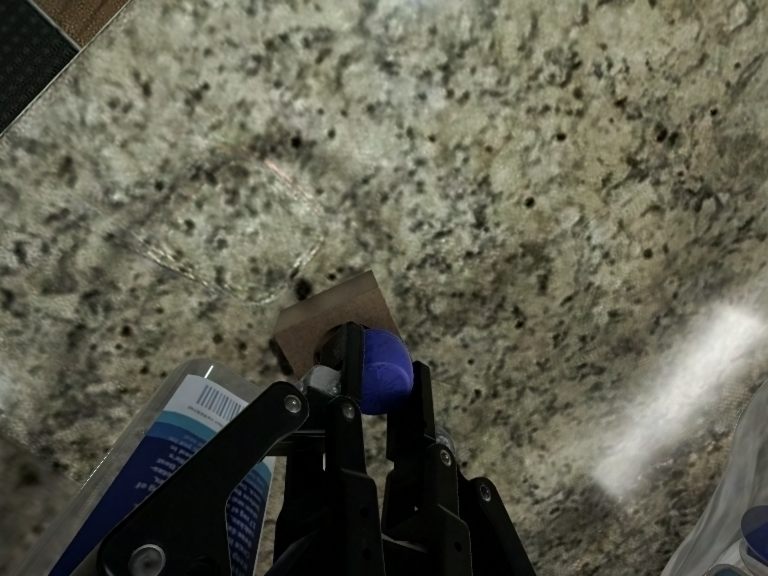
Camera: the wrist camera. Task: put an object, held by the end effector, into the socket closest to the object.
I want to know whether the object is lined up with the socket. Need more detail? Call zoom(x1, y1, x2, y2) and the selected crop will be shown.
zoom(280, 260, 480, 460)
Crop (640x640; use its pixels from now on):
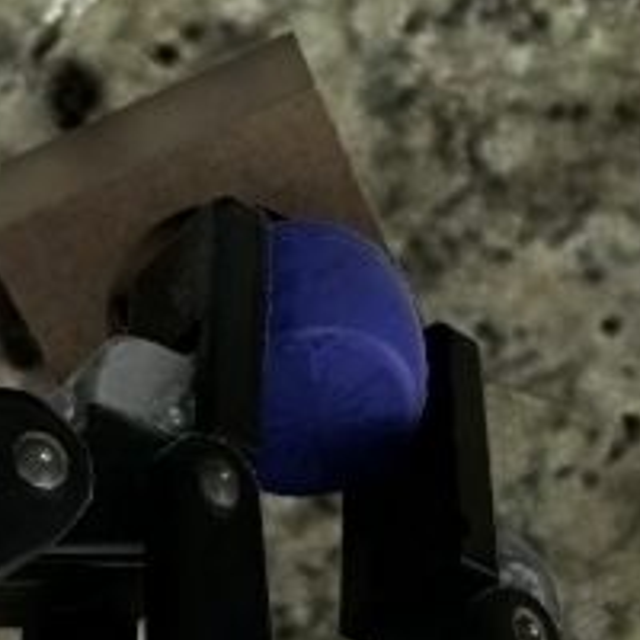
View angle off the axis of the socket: 25 degrees
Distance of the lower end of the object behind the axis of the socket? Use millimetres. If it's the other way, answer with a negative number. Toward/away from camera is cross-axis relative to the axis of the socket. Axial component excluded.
-0.3
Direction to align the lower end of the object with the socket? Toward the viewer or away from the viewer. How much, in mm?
Away, 0.3 mm
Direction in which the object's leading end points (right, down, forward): [-0.15, -0.42, 0.89]
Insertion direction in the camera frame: [-0.13, -0.27, 0.95]
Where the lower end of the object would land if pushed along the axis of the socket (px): (290, 298)
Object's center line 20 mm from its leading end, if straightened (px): (309, 378)
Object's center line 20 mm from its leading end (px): (312, 401)
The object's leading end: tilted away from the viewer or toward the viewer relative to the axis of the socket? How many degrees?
Toward, 10 degrees
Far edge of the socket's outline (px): (242, 415)
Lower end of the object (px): (293, 308)
